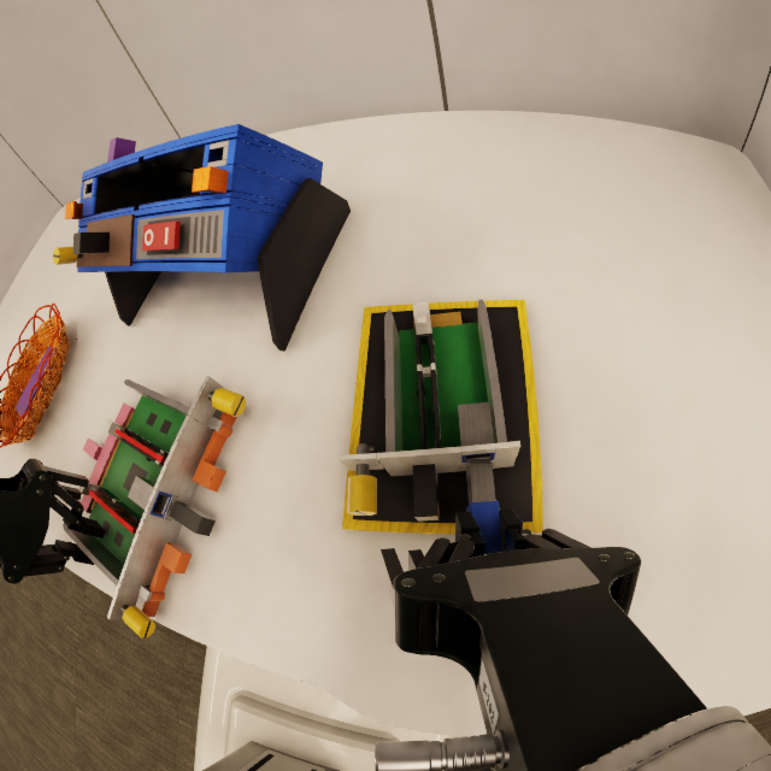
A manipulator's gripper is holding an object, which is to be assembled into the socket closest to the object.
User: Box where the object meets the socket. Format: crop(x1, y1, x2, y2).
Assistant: crop(430, 450, 560, 580)
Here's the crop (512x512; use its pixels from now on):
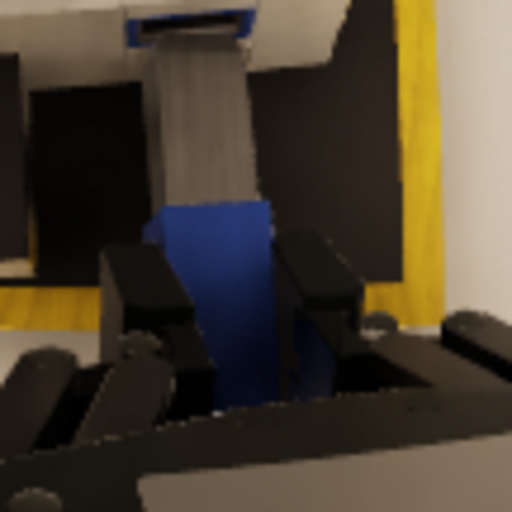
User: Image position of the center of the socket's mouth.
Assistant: (190,28)
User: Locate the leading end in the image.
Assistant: (189,41)
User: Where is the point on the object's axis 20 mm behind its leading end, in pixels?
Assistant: (203,189)
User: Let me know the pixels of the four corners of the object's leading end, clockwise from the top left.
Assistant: (155,33), (237,30), (222,49), (143,52)
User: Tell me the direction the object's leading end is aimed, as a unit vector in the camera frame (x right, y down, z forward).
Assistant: [-0.01, -0.87, 0.49]
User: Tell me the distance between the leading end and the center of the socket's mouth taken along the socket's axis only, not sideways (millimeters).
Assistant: 1.2 mm
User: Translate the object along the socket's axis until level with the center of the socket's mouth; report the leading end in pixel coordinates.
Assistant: (189,32)
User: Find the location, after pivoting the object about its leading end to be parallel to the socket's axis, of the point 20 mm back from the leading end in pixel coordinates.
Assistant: (202,191)
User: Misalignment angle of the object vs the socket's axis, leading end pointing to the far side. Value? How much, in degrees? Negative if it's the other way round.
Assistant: 2
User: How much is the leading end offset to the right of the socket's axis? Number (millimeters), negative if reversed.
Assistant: -0.2
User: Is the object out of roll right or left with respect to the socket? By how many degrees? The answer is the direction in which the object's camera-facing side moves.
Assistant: Right, 12°
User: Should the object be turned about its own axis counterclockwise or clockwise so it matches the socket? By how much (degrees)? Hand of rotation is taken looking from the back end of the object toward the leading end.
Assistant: Counterclockwise, 12°
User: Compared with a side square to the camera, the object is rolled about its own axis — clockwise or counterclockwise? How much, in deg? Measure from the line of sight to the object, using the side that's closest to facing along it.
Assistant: Clockwise, 14°
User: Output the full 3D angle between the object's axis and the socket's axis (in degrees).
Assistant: 2°
